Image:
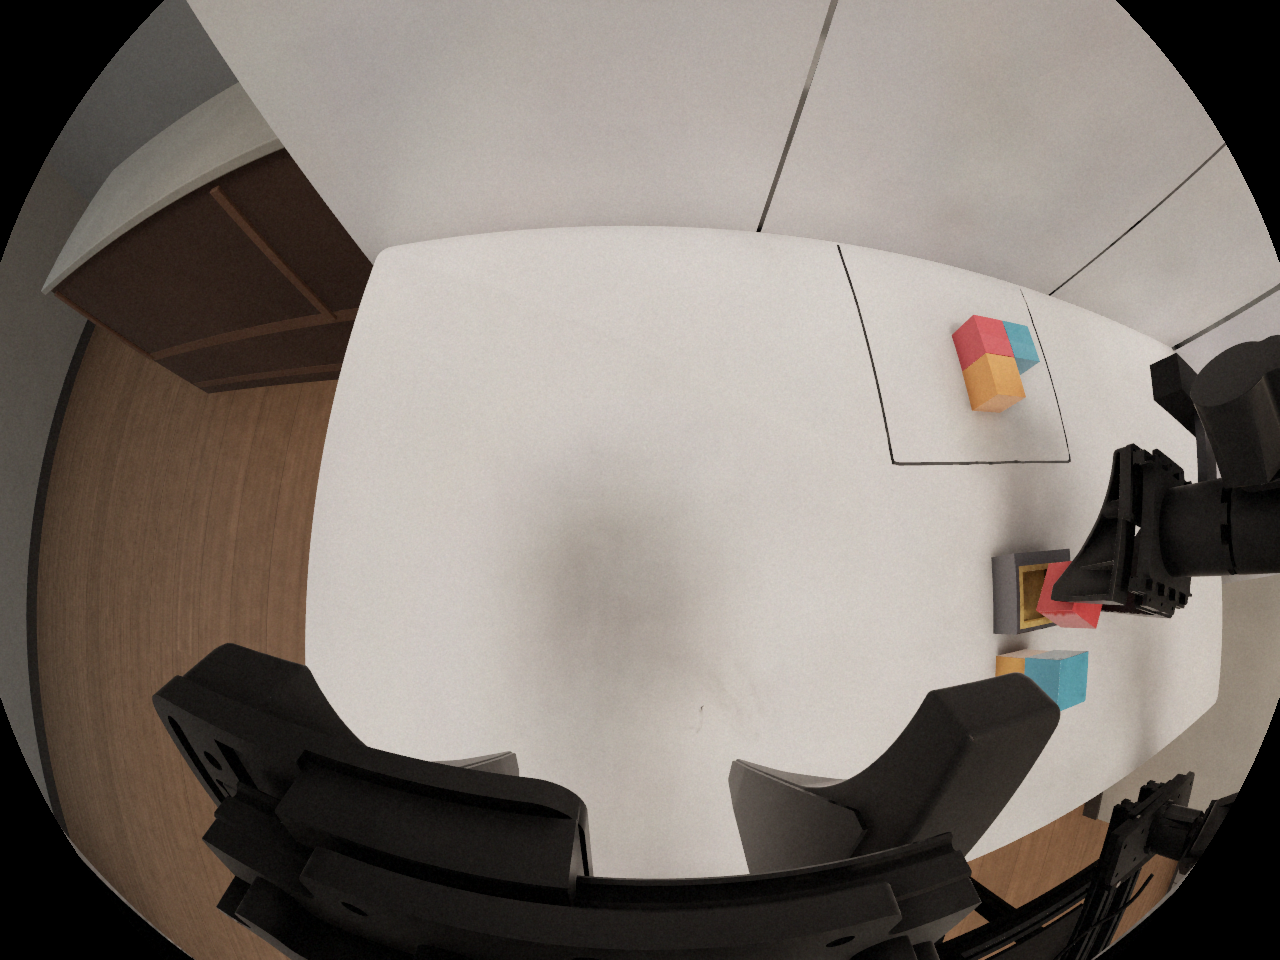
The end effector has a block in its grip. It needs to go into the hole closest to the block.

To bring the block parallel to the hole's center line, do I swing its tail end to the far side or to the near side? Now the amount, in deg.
0°

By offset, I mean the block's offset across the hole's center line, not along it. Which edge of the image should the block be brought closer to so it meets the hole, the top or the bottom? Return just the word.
top

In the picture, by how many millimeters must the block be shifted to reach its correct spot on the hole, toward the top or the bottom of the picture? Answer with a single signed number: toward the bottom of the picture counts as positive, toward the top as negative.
-2.0 mm

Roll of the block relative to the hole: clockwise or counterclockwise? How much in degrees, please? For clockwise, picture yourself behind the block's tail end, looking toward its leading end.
clockwise, 27°

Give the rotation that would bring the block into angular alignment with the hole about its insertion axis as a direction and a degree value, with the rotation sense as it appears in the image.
anticlockwise 27 deg

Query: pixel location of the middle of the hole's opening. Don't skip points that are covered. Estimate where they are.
(1038, 594)

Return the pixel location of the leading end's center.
(1055, 595)

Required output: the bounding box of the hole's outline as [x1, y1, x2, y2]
[1022, 568, 1053, 622]

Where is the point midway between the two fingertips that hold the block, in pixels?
(1066, 596)

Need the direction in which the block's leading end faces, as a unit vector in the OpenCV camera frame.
[0.00, 0.21, 0.98]

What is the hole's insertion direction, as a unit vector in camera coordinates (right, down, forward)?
[0.00, 0.24, 0.97]

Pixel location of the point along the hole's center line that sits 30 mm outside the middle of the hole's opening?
(1064, 592)

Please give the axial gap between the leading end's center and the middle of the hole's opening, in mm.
20.0 mm

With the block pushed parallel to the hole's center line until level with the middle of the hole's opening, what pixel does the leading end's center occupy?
(1038, 597)
